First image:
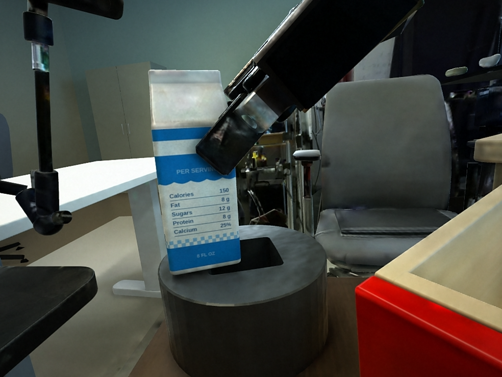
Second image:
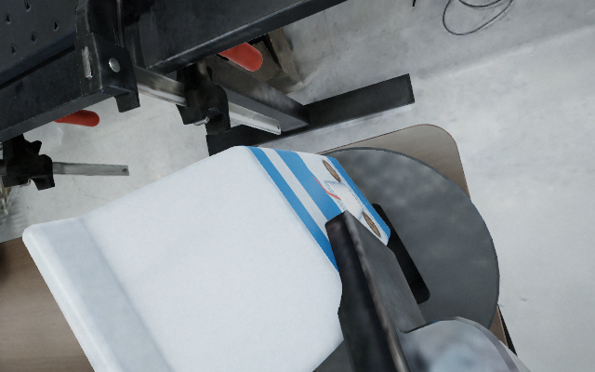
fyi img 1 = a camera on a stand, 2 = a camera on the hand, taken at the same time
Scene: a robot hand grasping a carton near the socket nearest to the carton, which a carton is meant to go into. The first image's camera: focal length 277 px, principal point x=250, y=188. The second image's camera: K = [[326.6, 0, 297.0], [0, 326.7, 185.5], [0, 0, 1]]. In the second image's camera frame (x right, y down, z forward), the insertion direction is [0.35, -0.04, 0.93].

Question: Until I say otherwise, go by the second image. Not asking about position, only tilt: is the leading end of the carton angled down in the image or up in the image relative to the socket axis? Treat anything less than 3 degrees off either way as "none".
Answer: none

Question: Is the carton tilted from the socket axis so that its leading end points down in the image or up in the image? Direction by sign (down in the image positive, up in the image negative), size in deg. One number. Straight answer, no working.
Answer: -1

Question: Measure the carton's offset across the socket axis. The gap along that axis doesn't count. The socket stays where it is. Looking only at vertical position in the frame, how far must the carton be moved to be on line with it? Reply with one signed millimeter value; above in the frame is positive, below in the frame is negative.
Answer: -20.5 mm

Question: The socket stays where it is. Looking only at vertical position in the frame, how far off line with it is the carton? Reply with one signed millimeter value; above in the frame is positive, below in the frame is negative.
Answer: +20.5 mm

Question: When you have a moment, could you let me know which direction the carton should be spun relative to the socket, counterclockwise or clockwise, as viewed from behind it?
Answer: Clockwise

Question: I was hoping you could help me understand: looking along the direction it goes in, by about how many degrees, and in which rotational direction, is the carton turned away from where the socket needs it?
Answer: 8° counterclockwise

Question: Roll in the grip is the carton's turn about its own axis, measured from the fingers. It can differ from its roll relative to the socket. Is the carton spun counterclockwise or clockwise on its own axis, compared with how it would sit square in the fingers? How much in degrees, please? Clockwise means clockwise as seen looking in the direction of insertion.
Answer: 4 degrees counterclockwise

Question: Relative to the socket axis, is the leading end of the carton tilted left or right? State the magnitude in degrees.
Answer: 1 degree left
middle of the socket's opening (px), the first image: x=242, y=253
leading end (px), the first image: x=203, y=255
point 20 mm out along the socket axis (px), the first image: x=239, y=223
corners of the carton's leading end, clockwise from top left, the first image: x=169, y=248, x=228, y=238, x=241, y=263, x=170, y=277
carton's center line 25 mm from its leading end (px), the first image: x=199, y=216
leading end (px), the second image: x=326, y=220
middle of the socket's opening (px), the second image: x=358, y=270
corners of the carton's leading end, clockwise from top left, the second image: x=267, y=209, x=333, y=155, x=393, y=233, x=319, y=283
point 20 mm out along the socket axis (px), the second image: x=348, y=285
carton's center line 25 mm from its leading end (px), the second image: x=308, y=231
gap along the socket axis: 2.8 mm
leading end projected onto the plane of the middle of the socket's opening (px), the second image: x=328, y=219
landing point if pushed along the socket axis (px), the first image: x=203, y=259

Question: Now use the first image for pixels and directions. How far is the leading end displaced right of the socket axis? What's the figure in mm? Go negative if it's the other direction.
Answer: -24.2

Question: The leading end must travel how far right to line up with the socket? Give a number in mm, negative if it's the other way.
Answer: 24.2
